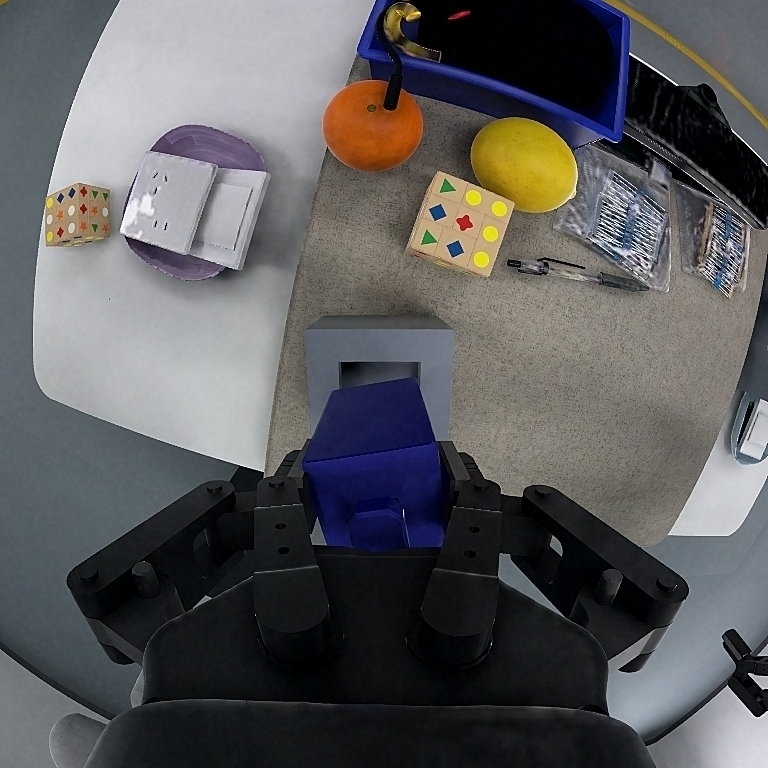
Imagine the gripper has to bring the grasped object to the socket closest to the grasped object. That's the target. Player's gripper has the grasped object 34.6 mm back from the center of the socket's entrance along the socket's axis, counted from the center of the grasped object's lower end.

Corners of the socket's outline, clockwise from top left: [338, 361], [421, 361], [418, 437], [340, 437]
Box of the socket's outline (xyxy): [338, 361, 421, 437]
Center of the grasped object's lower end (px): [380, 422]

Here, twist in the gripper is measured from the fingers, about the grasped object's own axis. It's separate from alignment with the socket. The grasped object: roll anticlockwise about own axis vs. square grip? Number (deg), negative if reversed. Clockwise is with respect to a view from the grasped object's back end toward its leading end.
+11
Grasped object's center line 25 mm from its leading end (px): [380, 443]

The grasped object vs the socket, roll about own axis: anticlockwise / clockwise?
Anticlockwise

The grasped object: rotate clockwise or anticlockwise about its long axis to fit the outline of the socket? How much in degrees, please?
Clockwise, 10°
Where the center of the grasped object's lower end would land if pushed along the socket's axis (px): [380, 401]
